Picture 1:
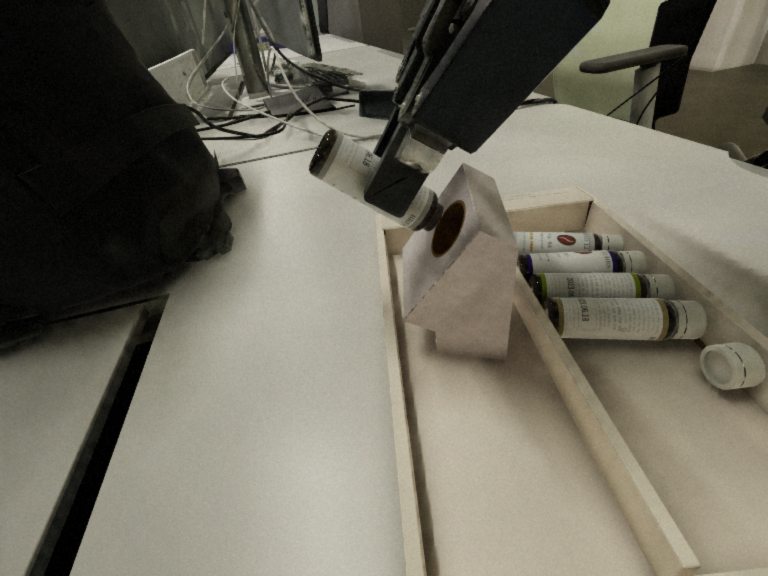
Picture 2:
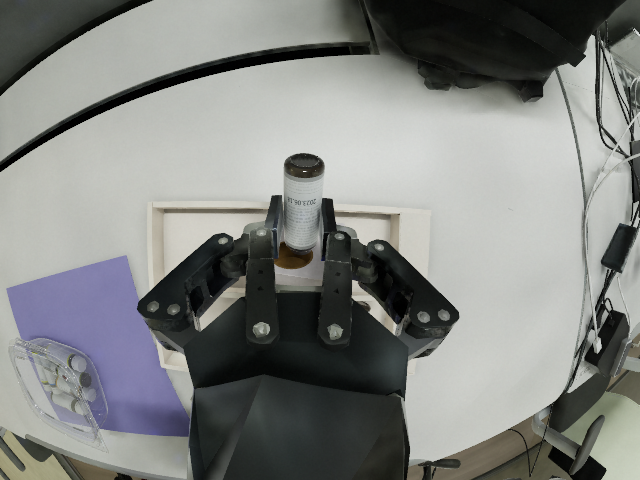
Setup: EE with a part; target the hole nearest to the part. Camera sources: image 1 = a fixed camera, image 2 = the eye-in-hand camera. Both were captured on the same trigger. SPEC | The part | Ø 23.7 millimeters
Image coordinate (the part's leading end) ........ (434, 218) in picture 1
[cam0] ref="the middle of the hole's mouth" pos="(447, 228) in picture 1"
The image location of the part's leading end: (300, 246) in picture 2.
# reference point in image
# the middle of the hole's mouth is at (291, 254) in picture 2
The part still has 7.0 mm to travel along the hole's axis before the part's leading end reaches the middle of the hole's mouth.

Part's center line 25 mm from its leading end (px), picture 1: (395, 195)
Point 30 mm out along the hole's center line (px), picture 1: (397, 206)
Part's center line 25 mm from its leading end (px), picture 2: (301, 220)
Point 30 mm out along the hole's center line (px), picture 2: (291, 220)
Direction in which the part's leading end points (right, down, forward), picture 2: [-0.07, 0.72, 0.69]
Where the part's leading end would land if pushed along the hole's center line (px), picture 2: (300, 254)
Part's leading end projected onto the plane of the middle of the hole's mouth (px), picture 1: (445, 223)

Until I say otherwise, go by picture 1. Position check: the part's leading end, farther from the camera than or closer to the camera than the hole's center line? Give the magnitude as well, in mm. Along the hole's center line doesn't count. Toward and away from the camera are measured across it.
6.4 mm farther

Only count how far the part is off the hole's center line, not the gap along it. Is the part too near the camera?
No

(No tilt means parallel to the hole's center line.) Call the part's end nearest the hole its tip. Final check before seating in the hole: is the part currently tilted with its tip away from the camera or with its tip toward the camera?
It is tilted with its tip 2° away from the camera.

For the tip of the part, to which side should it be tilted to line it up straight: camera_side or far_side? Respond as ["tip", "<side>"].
["tip", "camera_side"]

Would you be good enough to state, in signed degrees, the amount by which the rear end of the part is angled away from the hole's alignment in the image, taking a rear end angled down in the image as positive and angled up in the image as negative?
-6°

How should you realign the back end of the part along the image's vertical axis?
Tilt it down
